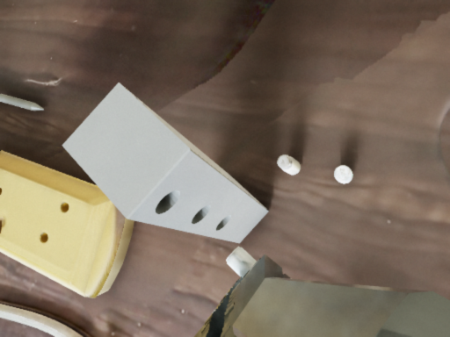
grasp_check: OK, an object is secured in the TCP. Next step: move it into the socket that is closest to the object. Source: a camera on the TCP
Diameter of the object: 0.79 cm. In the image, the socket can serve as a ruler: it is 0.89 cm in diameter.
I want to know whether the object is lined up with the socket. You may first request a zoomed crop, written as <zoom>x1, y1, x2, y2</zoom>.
<zoom>140, 190, 250, 300</zoom>
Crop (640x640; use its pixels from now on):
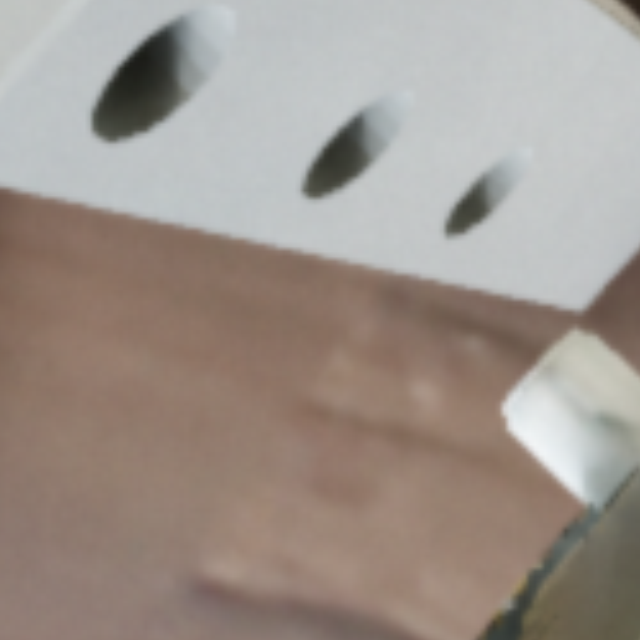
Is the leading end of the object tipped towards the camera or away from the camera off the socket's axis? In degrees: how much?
5° towards
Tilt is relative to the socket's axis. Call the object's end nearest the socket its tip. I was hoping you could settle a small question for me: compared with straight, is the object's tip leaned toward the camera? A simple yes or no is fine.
Yes
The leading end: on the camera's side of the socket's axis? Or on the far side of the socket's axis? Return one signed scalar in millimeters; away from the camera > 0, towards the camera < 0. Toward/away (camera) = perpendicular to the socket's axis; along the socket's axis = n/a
-9.7
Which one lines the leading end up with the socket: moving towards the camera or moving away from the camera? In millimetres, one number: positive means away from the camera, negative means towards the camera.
9.7
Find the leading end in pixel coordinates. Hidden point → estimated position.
(540, 370)
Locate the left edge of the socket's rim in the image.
(305, 197)
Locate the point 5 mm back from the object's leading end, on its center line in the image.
(608, 435)
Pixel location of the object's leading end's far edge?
(545, 375)
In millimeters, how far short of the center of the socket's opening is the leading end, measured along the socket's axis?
19.7 mm
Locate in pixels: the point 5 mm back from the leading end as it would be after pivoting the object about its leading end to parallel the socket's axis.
(606, 436)
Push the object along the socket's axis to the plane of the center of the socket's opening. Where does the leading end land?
(298, 126)
